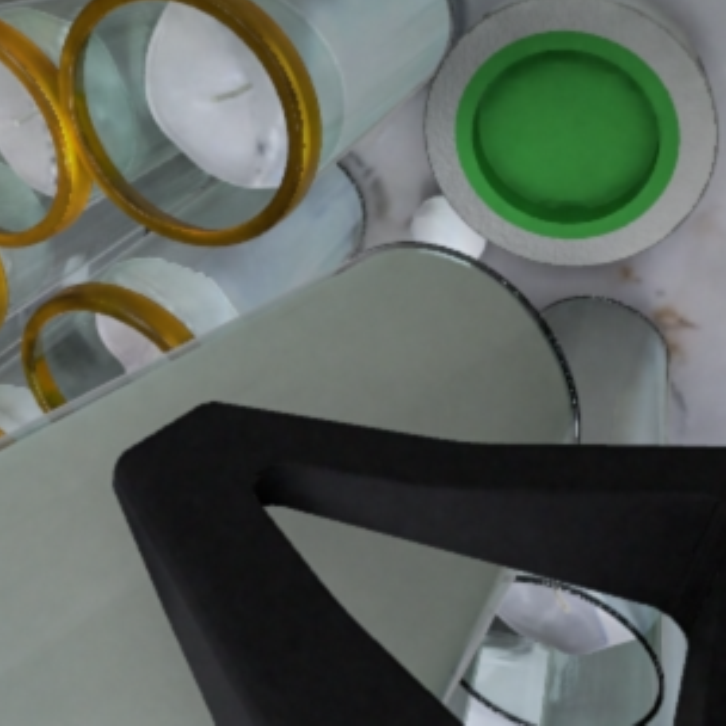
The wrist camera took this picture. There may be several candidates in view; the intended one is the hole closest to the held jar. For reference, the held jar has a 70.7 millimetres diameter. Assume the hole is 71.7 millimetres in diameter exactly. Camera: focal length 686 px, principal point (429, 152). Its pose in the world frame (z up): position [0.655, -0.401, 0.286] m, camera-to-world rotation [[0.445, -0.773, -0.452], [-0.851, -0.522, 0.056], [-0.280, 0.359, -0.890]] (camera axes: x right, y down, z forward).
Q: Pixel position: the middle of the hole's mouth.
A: (562, 140)

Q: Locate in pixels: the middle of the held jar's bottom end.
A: (431, 388)

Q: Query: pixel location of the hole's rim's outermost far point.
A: (533, 217)

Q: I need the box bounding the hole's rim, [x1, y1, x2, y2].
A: [472, 49, 659, 223]

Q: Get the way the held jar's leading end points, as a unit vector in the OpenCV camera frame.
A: [0.48, -0.16, 0.86]

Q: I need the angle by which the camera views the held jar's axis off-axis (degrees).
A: 40

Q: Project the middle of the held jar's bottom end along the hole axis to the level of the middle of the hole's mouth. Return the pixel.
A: (522, 171)

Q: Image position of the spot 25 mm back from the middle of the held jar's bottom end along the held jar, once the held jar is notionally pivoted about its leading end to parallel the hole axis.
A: (396, 472)

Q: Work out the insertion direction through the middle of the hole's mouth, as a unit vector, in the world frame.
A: [0.00, 0.00, -1.00]

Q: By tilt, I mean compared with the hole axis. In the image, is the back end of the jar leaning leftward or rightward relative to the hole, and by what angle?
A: Leftward, 15°

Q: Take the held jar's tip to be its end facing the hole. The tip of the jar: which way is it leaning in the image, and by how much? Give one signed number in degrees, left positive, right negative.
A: -15°

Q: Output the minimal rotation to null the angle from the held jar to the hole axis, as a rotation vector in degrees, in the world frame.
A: [16, -3, 0]

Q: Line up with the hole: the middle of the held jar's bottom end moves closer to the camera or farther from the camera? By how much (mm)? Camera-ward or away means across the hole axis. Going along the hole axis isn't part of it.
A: 18.3 mm closer

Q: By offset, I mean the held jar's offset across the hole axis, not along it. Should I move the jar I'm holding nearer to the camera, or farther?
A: I should move it nearer.

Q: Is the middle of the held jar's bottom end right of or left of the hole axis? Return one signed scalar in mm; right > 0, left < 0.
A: -10.5

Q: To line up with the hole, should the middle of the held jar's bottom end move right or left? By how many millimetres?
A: 10.5 mm right

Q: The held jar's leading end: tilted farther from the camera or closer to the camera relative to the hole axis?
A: farther

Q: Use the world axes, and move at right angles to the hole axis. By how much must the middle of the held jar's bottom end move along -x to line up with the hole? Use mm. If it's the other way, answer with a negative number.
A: -20.1
